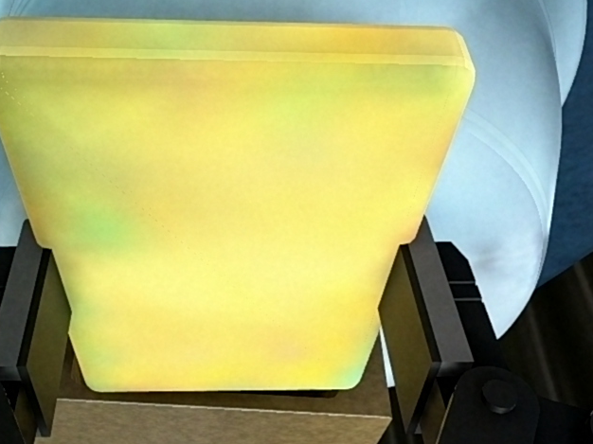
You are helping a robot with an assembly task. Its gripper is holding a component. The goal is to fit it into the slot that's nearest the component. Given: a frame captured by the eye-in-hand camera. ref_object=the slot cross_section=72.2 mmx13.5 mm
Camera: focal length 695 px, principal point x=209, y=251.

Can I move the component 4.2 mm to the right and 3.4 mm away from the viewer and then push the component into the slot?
Not yet. That move goes the wrong way. Swing the component's rear end 3 deg to the right, pivoting on its leading end. Turn it 2 deg clockwise, as seen from its rear end. Shift the component 4.2 mm to the left and 3.4 mm away from the viewer. Then slide it straight in.
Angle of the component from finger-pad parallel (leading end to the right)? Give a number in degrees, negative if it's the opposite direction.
-1
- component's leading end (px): x=221, y=373
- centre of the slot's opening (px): x=206, y=368
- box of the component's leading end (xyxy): [89, 353, 354, 394]
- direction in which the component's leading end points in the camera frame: [0.00, 0.60, 0.80]
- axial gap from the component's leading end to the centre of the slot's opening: 4.9 mm
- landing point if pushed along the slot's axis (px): x=220, y=382
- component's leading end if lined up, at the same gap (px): x=207, y=359
